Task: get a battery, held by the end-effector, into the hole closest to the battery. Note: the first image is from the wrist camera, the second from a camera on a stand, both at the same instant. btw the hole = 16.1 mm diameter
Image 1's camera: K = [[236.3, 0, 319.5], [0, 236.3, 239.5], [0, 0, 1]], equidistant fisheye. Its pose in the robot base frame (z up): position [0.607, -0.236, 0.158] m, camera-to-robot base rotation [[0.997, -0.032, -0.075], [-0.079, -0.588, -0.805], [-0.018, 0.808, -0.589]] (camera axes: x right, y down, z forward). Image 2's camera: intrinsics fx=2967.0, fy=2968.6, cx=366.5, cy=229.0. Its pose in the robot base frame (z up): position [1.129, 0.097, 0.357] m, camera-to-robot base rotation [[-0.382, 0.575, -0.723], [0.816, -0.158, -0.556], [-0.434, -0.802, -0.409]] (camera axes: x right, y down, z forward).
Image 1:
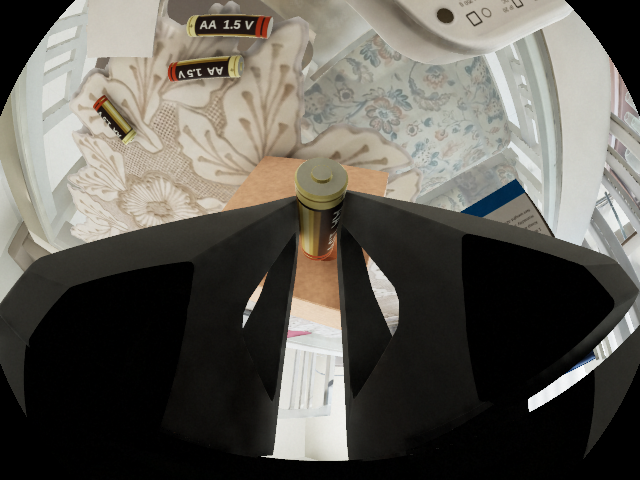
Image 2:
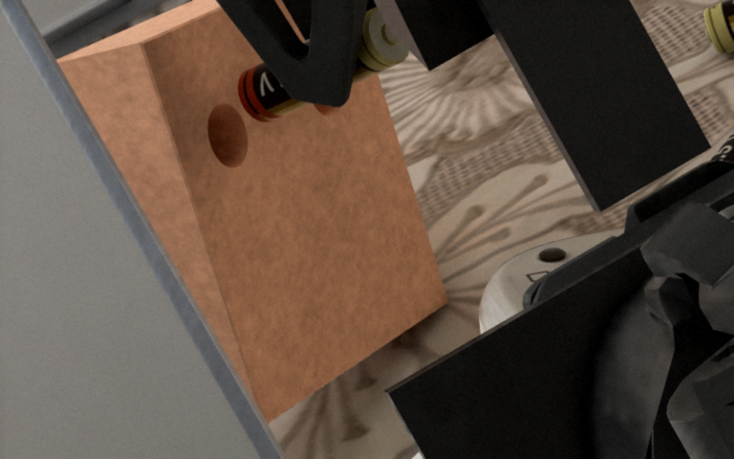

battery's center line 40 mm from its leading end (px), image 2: [365, 45]
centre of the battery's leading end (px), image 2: [258, 95]
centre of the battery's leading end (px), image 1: [316, 246]
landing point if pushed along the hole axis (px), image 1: [319, 259]
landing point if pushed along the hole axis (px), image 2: [221, 104]
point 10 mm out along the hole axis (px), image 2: [260, 128]
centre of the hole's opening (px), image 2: [228, 135]
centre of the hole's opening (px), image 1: [326, 247]
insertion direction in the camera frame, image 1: [0.08, 0.59, 0.81]
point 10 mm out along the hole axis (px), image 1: [325, 235]
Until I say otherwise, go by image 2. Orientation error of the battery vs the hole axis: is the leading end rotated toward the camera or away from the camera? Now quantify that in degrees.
away, 12 deg
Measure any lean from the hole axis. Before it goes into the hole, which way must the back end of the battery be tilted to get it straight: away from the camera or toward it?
The back end must be tilted 12° away from the camera.
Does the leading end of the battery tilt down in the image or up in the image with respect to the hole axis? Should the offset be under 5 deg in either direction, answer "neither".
down
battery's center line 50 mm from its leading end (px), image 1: [321, 172]
